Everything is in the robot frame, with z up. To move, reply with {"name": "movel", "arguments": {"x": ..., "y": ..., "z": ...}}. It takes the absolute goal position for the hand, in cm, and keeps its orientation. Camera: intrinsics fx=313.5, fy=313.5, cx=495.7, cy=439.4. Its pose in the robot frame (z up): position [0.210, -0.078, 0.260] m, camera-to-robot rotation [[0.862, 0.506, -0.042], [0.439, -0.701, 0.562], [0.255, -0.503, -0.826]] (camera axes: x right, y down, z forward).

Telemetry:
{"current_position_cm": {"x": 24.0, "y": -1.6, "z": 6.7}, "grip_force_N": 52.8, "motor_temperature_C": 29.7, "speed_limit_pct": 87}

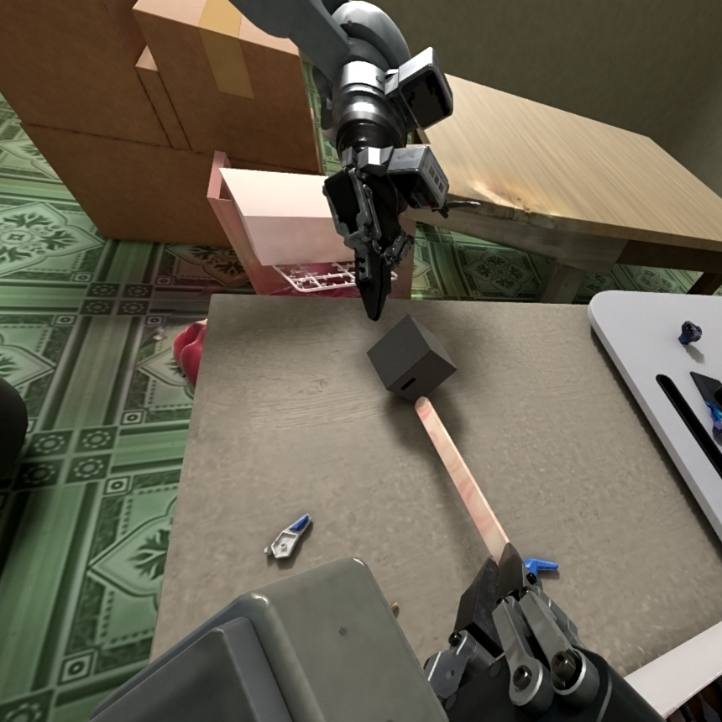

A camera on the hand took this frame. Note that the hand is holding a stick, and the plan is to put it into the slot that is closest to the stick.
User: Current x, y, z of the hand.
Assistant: {"x": 24.0, "y": -1.6, "z": 6.7}
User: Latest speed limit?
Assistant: 87%
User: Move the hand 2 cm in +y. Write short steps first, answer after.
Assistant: Now at {"x": 24.0, "y": -1.6, "z": 6.7}
Move by {"x": 0.0, "y": 2.0, "z": 0.0}
x: 24.0 + 0.0 = 24.0
y: -1.6 + 2.0 = 0.4
z: 6.7 + 0.0 = 6.7
Answer: {"name": "movel", "arguments": {"x": 24.0, "y": 0.4, "z": 6.7}}
